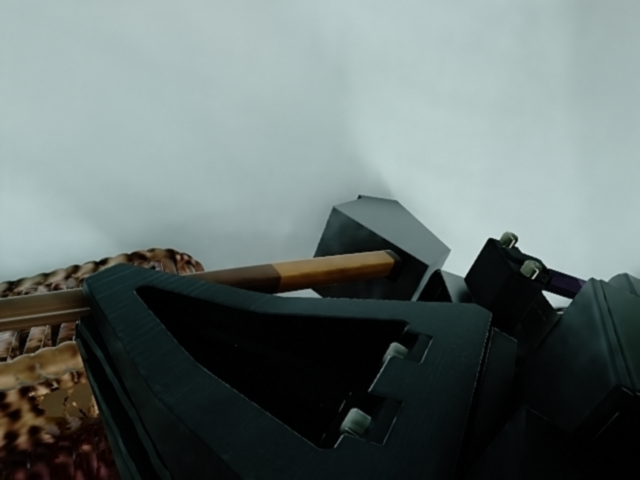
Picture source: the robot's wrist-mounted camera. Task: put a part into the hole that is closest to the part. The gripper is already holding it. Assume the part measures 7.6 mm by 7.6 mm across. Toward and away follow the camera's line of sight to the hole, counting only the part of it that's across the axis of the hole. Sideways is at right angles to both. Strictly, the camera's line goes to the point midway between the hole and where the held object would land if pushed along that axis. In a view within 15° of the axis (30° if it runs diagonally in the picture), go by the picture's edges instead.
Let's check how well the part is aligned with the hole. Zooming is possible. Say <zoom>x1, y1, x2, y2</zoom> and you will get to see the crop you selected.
<zoom>310, 210, 410, 310</zoom>
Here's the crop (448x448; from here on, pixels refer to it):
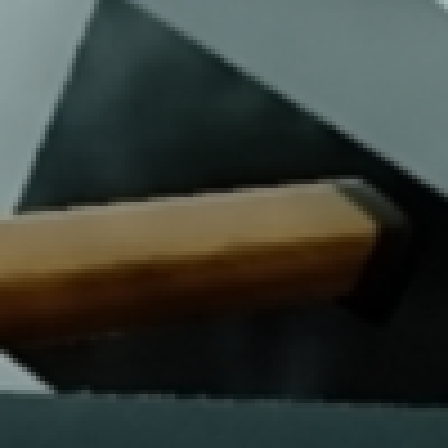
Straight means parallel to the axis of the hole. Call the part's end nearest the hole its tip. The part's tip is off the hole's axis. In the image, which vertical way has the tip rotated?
Down
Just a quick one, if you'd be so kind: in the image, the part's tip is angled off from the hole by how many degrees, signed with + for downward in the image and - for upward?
+14°
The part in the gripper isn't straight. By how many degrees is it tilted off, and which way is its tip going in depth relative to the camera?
8°, tip toward the camera
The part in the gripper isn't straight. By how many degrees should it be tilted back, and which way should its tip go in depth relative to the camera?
8°, tip away from the camera
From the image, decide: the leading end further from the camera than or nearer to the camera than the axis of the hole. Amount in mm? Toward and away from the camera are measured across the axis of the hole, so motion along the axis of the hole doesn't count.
3.5 mm nearer
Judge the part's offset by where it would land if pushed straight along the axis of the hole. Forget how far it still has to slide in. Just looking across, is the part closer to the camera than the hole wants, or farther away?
closer
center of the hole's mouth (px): [362, 269]
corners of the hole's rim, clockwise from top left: [341, 204], [423, 255], [383, 334], [304, 282]
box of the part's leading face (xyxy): [326, 171, 424, 297]
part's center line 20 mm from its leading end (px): [210, 256]
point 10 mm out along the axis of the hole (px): [309, 300]
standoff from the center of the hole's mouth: 1.4 mm
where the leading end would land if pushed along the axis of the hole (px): [381, 230]
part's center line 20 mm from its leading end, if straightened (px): [262, 298]
